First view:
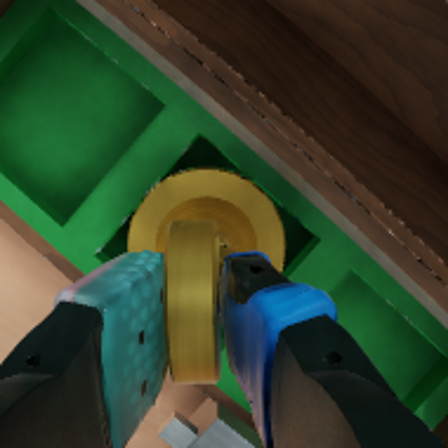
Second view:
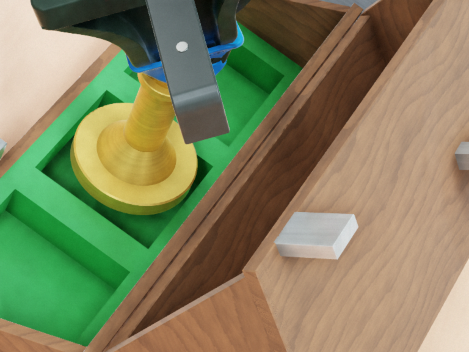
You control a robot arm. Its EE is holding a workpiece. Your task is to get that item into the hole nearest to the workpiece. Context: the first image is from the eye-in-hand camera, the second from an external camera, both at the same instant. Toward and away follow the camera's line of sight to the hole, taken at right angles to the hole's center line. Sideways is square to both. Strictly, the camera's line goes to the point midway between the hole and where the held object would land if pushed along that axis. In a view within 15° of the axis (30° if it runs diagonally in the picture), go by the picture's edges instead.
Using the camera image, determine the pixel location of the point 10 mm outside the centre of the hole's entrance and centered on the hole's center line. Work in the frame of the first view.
(206, 251)

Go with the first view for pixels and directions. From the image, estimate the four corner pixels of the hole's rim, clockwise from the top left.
(199, 130), (322, 239), (214, 359), (92, 255)

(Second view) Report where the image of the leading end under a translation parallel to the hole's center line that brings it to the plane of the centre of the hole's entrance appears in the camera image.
(130, 166)

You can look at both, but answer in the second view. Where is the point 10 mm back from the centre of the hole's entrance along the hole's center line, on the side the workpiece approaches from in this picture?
(136, 148)

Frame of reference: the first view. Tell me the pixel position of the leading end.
(206, 243)

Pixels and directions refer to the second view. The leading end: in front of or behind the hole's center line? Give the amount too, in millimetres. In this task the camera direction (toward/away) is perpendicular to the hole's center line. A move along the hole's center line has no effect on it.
Behind, 0.7 mm

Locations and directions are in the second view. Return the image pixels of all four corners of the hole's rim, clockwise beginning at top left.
(106, 89), (214, 166), (148, 249), (34, 167)

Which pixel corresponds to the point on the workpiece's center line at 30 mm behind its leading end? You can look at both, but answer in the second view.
(156, 105)

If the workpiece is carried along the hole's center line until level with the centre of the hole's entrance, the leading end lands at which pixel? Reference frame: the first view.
(207, 242)

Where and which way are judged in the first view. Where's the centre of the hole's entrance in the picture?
(207, 247)

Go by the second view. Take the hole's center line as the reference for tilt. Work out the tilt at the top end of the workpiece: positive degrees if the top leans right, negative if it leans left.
-4°

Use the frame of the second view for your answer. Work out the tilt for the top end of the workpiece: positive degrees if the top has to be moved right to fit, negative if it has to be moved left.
+4°

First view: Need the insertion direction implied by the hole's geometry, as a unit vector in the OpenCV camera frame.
[0.00, -0.12, 0.99]

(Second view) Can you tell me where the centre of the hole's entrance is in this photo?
(126, 166)

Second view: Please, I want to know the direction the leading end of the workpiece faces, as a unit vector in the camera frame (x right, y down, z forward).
[-0.29, 0.58, 0.76]

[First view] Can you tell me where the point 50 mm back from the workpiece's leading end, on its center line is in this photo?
(197, 289)

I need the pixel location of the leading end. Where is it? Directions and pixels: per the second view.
(132, 163)

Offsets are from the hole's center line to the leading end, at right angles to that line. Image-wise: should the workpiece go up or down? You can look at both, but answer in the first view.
Down

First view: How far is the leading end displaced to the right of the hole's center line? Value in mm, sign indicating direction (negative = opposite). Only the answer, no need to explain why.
0.0
